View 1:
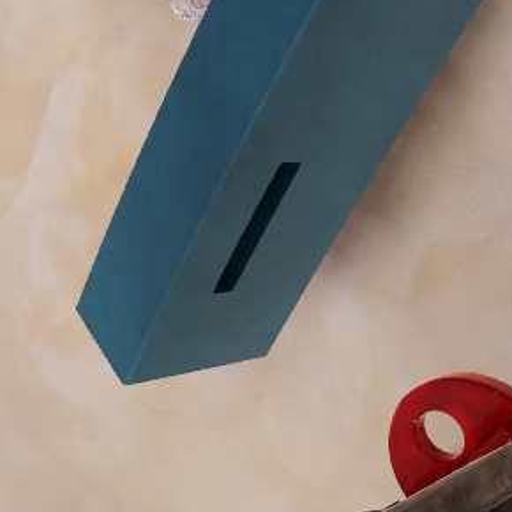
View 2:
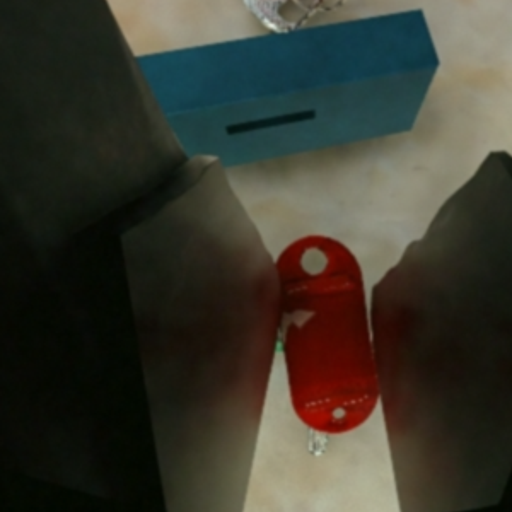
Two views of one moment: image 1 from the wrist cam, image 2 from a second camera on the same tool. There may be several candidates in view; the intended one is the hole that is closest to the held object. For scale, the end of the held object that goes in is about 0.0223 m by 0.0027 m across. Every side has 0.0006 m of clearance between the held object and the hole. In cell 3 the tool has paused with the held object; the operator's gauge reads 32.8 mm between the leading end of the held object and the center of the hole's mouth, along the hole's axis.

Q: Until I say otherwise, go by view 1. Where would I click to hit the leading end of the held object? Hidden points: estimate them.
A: (406, 394)

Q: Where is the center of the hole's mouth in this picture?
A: (254, 230)

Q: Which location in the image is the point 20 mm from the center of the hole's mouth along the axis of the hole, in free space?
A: (340, 332)

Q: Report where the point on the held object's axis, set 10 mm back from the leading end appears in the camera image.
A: (465, 454)

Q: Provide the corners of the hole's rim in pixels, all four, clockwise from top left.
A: (281, 162), (302, 162), (232, 291), (211, 294)

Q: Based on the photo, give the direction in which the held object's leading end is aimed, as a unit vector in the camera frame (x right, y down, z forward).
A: [-0.71, -0.68, 0.19]

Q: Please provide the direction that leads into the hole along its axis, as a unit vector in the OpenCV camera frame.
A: [-0.66, -0.64, 0.39]

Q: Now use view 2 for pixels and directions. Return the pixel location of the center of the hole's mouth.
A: (271, 122)

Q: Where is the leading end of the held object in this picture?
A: (309, 235)

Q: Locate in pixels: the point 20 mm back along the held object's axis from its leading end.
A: (322, 316)

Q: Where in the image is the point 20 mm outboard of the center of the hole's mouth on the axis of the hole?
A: (288, 192)

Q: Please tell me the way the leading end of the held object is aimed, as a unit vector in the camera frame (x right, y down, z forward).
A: [-0.16, -0.99, -0.02]

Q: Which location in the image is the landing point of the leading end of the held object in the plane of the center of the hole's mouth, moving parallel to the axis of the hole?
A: (280, 117)

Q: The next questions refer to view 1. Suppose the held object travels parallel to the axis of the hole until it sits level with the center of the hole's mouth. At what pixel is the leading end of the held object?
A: (255, 217)

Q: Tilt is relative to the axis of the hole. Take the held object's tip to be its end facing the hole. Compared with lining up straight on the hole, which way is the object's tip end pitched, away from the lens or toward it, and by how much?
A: Toward the lens, 11°

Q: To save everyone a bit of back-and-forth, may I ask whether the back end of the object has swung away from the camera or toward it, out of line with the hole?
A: Away

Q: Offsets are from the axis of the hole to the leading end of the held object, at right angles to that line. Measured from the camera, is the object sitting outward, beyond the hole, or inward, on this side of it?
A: Inward

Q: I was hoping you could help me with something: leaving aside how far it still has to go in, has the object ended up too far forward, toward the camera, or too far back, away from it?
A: forward

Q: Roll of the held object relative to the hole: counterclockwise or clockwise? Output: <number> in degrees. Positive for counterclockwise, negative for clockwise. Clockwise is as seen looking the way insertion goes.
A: 2

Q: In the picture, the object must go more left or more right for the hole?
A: More left

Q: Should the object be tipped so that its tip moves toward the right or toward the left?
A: Its tip should move toward the right.

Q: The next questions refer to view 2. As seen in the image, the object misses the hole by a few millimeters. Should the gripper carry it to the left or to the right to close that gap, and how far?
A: To the left, 2 mm
